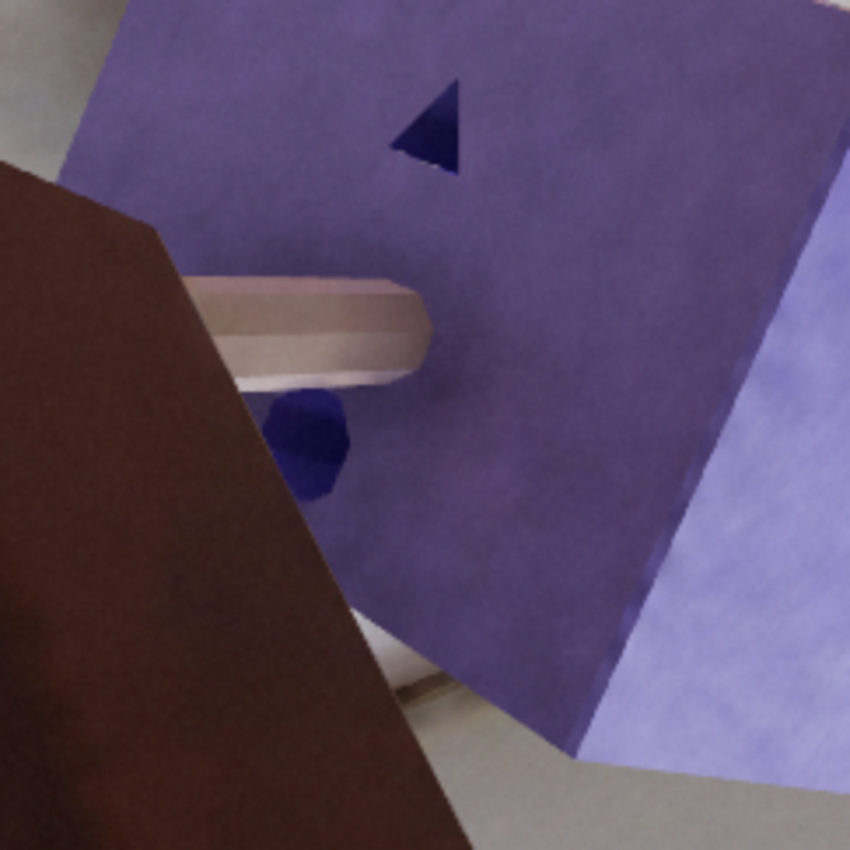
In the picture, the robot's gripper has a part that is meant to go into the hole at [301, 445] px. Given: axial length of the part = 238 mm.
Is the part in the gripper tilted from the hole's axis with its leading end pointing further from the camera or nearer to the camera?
Further
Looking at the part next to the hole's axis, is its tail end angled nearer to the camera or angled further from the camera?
Nearer
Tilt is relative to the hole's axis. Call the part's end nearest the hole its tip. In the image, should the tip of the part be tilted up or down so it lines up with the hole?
down
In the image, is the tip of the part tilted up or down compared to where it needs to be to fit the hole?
up
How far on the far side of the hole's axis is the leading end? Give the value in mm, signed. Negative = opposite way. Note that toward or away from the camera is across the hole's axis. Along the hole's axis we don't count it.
-8.0
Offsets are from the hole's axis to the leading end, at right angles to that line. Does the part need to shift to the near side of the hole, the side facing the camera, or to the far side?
far
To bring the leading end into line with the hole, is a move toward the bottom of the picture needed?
Yes
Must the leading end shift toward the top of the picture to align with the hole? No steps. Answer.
No
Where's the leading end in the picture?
(386, 331)
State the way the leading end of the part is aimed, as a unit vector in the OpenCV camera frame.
[0.53, 0.00, 0.85]
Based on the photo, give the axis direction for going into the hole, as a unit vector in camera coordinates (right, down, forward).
[0.71, 0.21, 0.67]
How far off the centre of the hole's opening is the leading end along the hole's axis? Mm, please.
3.5 mm
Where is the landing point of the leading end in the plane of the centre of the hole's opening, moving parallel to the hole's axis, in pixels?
(421, 342)
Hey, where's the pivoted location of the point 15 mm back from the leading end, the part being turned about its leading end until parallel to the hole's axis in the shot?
(225, 280)
